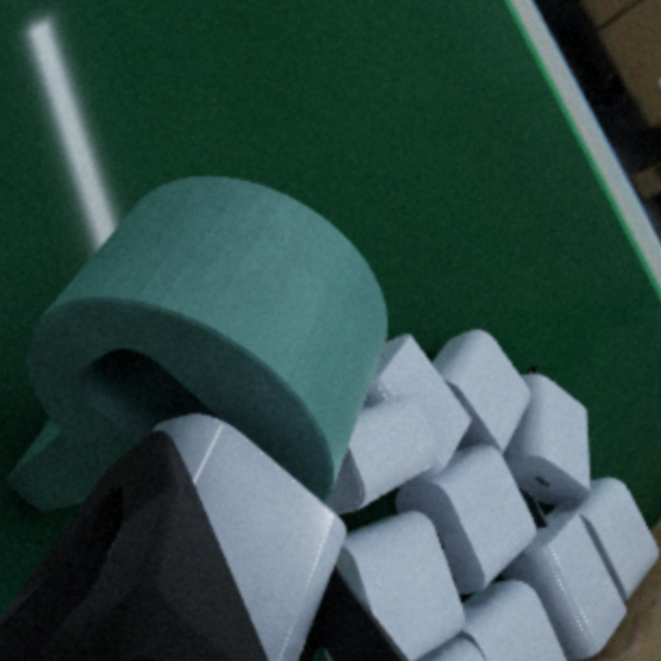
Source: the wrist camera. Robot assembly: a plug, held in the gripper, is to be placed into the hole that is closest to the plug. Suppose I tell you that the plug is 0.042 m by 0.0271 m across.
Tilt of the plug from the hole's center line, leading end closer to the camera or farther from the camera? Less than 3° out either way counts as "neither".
Closer
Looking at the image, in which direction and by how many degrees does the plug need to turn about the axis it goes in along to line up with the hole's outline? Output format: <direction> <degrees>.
counterclockwise 3
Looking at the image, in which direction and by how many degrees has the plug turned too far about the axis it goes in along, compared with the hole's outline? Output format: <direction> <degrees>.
clockwise 3
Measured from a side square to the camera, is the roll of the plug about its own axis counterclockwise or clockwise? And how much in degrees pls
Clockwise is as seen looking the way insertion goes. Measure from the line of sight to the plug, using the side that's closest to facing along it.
29° clockwise
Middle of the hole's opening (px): (171, 427)
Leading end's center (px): (250, 477)
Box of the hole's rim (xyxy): [77, 349, 268, 496]
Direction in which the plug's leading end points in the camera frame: [0.42, -0.67, 0.61]
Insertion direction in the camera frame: [0.37, -0.59, 0.72]
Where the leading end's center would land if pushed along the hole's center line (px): (258, 461)
